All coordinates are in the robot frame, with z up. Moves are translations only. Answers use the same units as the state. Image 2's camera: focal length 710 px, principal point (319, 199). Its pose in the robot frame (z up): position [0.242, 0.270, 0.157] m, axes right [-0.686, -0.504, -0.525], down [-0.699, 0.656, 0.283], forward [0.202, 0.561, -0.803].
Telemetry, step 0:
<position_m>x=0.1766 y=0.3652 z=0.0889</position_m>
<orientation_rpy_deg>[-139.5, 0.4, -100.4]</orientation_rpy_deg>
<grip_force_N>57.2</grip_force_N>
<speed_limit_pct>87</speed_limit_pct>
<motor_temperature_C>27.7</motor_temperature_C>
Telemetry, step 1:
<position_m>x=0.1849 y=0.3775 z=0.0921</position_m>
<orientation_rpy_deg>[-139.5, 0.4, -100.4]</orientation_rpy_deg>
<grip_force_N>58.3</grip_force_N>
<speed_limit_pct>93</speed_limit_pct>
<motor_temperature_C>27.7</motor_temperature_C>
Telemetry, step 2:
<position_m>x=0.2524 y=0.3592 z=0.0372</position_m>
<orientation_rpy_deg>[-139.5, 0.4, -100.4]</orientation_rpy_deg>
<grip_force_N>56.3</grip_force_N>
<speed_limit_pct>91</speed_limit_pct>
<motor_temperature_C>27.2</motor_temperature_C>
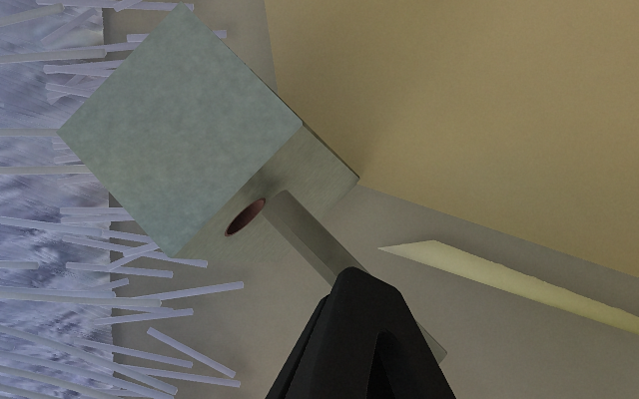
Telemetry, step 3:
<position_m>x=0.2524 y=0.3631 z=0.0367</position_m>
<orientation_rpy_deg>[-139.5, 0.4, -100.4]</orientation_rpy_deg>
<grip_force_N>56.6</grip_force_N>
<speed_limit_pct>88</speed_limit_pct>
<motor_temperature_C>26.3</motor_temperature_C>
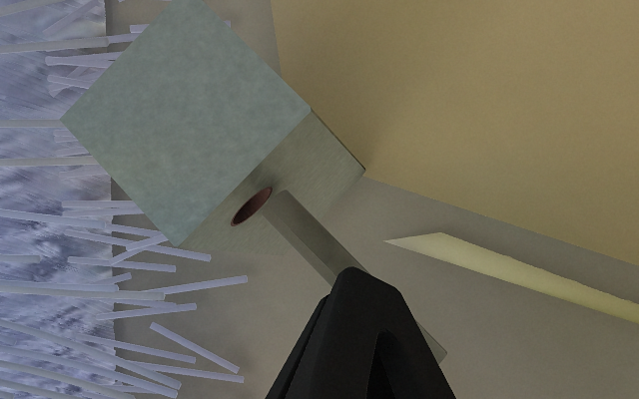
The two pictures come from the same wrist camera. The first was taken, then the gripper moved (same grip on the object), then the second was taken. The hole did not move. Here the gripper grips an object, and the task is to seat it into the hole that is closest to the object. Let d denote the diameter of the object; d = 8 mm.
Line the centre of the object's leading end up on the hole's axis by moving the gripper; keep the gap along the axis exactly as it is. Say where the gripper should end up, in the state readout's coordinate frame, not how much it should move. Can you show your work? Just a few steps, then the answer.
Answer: Now at x=0.2524 y=0.3631 z=0.0367
Move by x=0.0000 y=0.0018 z=0.0046
x: 0.2524 + 0.0000 = 0.2524
y: 0.3631 + 0.0018 = 0.3649
z: 0.0367 + 0.0046 = 0.0413
Answer: x=0.2524 y=0.3649 z=0.0413
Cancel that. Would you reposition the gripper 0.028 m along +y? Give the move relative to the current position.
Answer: x=0.0000 y=0.0280 z=0.0000
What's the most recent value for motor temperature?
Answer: 26.3 C
